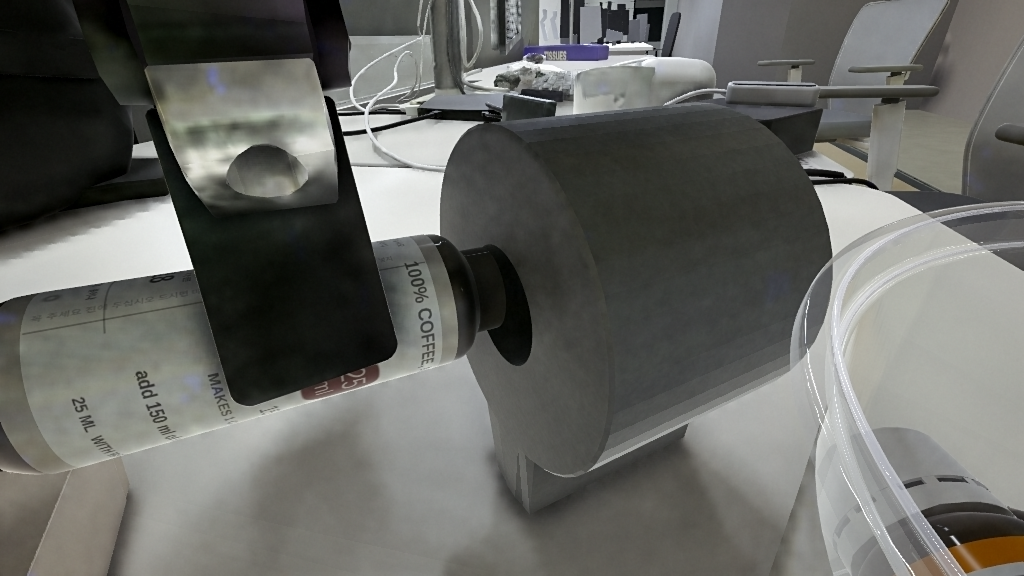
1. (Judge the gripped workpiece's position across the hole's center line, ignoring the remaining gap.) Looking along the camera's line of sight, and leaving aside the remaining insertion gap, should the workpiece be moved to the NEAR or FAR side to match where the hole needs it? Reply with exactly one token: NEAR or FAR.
FAR
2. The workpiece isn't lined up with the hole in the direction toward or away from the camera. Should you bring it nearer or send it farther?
Farther
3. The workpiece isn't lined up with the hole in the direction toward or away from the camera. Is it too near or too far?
Too near
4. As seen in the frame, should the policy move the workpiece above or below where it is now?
Below
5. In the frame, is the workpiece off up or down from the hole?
up
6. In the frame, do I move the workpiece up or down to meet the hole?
down
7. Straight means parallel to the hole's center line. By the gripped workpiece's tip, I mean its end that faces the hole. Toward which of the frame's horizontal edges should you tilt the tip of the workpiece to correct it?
Toward the top edge
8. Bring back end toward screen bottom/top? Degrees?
Toward screen bottom, 2°
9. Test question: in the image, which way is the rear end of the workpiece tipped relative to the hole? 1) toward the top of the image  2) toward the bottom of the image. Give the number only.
1
